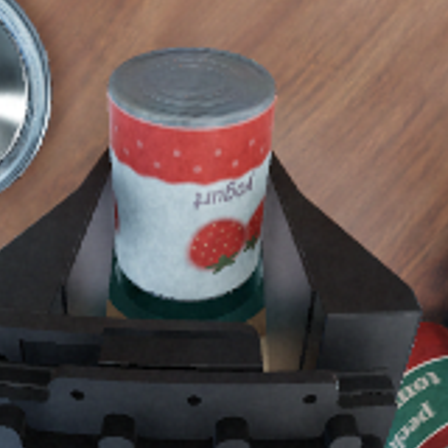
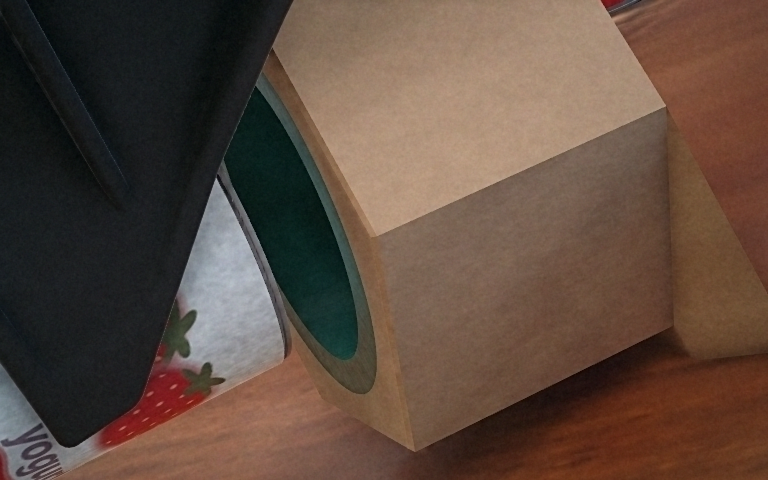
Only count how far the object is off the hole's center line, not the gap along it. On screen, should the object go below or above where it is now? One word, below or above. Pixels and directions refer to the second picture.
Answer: below

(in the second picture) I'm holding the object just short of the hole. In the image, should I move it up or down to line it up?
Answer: down

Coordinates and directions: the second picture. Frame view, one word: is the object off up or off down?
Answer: up

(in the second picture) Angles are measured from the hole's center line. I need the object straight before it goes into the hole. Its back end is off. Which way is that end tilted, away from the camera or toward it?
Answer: Away from the camera.

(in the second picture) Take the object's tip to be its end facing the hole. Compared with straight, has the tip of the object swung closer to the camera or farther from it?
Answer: closer

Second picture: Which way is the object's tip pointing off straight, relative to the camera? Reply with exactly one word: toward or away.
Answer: toward

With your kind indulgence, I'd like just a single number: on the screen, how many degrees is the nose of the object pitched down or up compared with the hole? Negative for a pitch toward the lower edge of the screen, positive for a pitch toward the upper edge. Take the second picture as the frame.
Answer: +2.2°

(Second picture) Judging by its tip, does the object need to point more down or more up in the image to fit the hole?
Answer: down

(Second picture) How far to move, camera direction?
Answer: 2 mm away from the camera.
